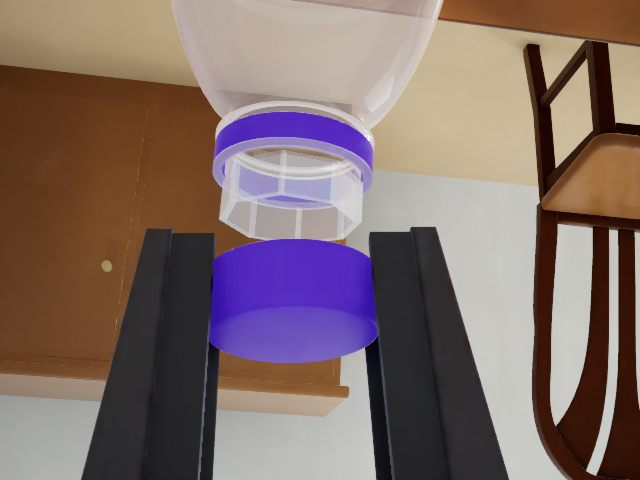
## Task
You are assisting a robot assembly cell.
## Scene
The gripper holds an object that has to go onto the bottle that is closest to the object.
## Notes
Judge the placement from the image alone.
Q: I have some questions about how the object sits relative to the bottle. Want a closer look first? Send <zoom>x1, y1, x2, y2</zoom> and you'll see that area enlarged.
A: <zoom>150, 90, 460, 400</zoom>
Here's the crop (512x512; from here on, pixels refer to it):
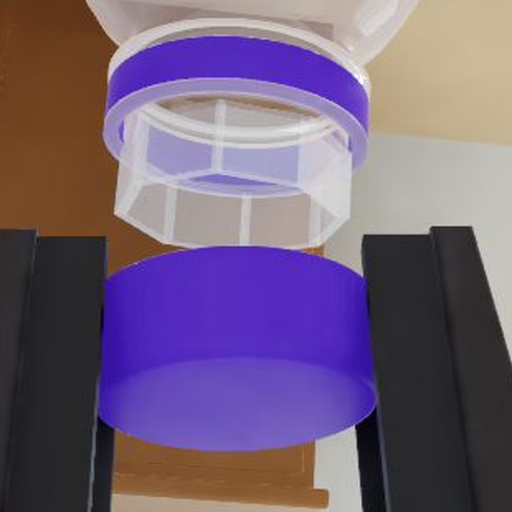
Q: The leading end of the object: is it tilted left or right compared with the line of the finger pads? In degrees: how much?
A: 0 degrees
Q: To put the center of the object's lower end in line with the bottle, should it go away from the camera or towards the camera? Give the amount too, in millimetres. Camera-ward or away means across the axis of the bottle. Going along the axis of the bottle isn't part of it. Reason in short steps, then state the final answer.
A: Leading end at (234, 310), bottle at (230, 215)
Gap along the axis ≈ 11.0 mm
Pushed straight on, it lands at (240, 219)
Its miss has a component of 2.9 px away from the camera
Scale that way ≈ 3.1 px/mm
Offset = 2.9 / 3.1 = 0.9 mm
Final answer: 0.9 mm towards
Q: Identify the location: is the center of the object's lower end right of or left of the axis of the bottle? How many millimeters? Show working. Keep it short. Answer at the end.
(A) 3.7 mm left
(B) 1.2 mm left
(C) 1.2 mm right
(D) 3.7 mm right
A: Leading end at (234, 310), bottle at (230, 215)
Gap along the axis ≈ 11.0 mm
Pushed straight on, it lands at (240, 219)
Its miss has a component of 10.6 px right
Scale that way ≈ 8.61 px/mm
Offset = 10.6 / 8.61 = 1.2 mm
Final answer: C
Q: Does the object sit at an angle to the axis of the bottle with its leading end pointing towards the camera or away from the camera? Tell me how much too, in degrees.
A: 8 degrees away
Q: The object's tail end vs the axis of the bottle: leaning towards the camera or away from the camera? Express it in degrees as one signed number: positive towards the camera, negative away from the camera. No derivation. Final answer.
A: 8
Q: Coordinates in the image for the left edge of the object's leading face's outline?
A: (89, 310)
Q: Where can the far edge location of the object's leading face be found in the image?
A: (231, 364)
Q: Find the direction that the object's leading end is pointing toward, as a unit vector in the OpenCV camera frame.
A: [-0.03, -0.89, 0.46]
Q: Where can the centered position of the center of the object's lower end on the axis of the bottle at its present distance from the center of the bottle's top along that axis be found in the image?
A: (224, 307)
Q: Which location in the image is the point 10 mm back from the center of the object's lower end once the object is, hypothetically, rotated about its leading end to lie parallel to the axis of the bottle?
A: (229, 396)
